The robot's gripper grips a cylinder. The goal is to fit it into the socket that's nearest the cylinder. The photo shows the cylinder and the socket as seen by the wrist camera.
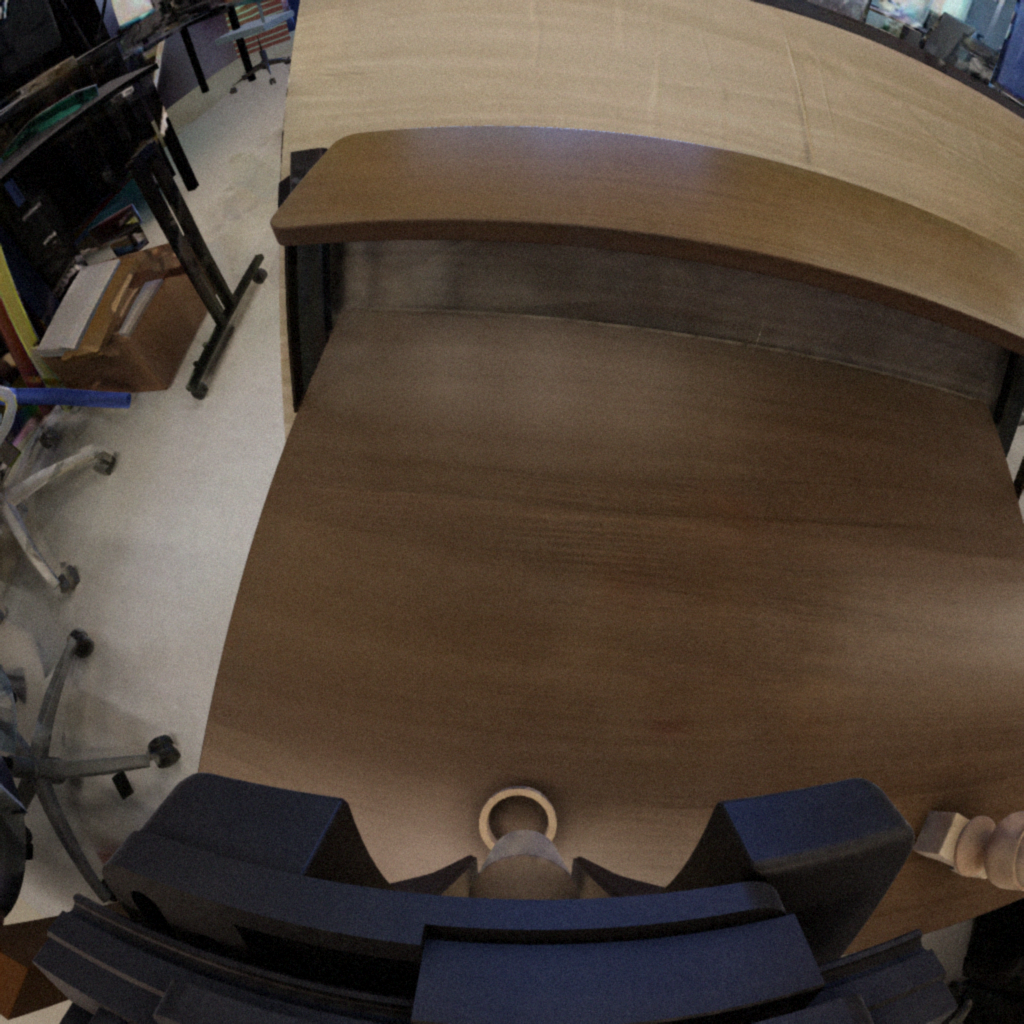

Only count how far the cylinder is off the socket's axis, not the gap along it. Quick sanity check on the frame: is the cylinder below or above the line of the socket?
Below
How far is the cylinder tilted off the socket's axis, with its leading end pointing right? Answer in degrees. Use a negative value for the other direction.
-0.9
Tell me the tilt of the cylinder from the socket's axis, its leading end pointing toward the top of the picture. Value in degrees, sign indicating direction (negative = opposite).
-5.1
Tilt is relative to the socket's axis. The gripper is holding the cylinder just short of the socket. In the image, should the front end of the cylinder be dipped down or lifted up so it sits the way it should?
up
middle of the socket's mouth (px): (517, 824)
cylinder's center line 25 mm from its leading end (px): (524, 871)
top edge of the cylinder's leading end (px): (524, 829)
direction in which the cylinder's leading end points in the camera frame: [0.02, 0.50, 0.87]
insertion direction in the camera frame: [0.04, 0.42, 0.91]
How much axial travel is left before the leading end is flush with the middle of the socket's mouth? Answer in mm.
Unclear when looking along the axis: about 38 to 68 mm. A side view would settle it.
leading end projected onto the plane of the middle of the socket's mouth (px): (525, 838)
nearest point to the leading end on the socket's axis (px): (514, 845)
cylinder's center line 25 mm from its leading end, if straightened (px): (523, 876)
